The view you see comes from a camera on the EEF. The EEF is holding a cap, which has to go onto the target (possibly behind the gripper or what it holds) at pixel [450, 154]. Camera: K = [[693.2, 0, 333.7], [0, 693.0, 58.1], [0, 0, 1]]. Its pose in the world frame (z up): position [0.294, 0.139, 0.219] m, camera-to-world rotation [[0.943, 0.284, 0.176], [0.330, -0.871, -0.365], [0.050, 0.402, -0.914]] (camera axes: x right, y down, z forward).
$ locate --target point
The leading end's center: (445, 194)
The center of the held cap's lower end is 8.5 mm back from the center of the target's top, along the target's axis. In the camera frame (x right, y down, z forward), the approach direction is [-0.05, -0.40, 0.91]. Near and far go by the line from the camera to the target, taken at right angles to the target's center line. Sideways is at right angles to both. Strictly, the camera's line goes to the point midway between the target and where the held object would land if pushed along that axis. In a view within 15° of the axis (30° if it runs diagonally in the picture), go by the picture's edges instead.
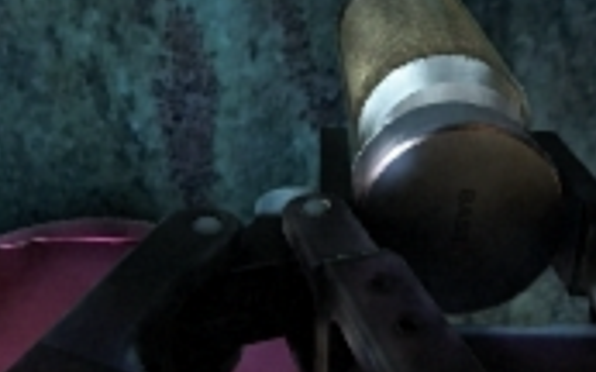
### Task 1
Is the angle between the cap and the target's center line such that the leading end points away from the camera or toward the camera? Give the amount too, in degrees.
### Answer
Away, 6°

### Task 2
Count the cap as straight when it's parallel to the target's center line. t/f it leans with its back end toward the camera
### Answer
true

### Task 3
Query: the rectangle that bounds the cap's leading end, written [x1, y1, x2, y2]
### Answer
[345, 99, 543, 281]

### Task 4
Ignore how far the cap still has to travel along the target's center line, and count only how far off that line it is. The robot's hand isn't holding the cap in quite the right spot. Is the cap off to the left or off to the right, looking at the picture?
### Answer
It's off to the left.

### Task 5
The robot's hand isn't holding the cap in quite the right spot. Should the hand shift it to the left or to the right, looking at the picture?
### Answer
It should shift it to the right.

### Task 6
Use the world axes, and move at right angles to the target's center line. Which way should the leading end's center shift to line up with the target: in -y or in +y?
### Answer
+y

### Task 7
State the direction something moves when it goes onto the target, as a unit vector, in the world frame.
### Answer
[0.00, 0.00, -1.00]

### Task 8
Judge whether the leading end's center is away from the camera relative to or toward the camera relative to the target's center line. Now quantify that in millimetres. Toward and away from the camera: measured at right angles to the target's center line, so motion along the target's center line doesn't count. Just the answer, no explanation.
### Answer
Away, 3.7 mm

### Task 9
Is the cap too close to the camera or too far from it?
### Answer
Too far

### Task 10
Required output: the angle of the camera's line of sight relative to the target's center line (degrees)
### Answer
34°

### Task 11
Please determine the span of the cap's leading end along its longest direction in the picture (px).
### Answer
201 px

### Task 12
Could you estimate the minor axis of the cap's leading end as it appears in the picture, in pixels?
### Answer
177 px

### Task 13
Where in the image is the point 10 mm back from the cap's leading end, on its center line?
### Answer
(456, 217)

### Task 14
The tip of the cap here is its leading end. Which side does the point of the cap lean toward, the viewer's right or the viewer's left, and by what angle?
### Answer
The viewer's left, 3°

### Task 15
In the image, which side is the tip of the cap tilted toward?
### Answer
Left

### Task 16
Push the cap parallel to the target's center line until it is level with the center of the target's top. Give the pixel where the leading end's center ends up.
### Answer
(438, 173)

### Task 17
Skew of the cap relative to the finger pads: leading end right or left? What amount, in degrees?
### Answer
Left, 3°

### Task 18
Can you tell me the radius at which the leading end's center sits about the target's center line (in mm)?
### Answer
5.4 mm
